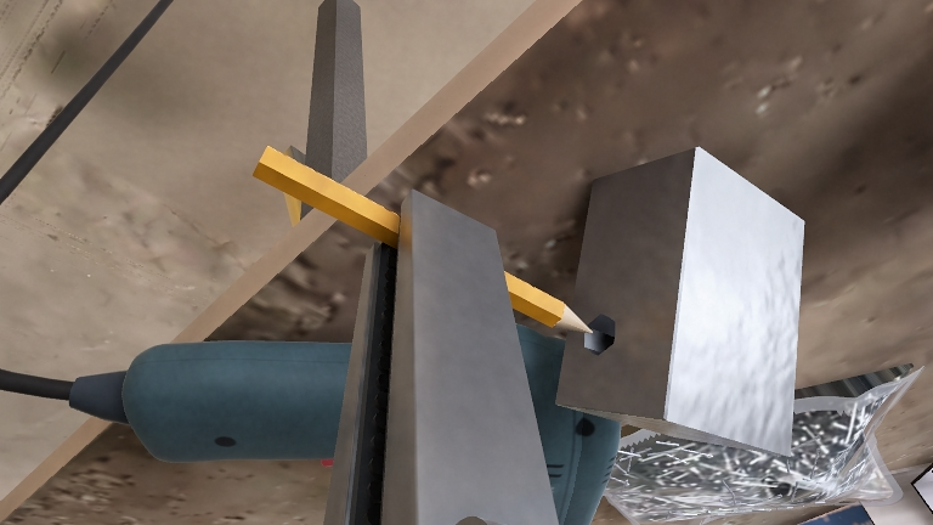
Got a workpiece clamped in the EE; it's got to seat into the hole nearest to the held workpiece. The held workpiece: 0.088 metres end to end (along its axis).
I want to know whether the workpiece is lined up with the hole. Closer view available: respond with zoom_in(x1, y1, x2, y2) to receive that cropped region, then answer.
zoom_in(490, 250, 660, 420)
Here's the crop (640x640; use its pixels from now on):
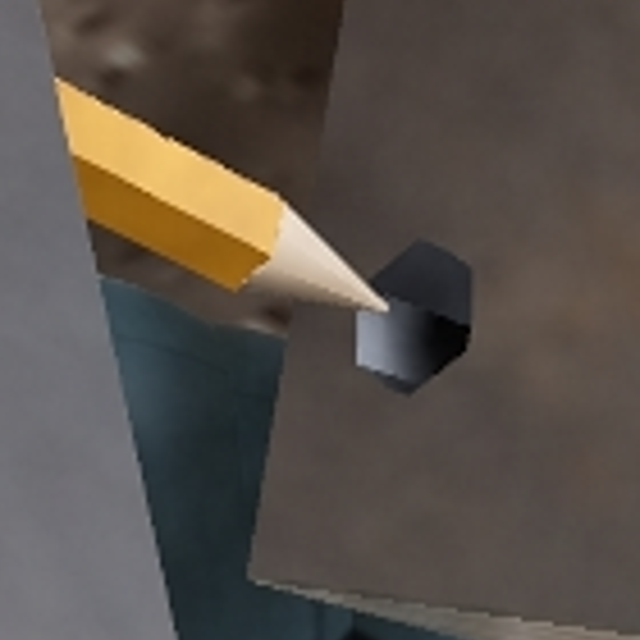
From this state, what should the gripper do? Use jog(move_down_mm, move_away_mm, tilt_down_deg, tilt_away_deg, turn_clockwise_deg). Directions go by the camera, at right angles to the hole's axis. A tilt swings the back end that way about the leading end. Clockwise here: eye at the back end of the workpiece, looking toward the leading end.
jog(-0.3, 1.6, 6, -9, 0)
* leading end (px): (384, 309)
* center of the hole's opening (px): (413, 316)
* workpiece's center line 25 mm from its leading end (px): (88, 155)
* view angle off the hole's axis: 45°
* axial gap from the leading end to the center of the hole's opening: 4.2 mm
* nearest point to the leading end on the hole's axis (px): (370, 300)
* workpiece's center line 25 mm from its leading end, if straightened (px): (102, 203)
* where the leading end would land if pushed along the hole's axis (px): (427, 325)
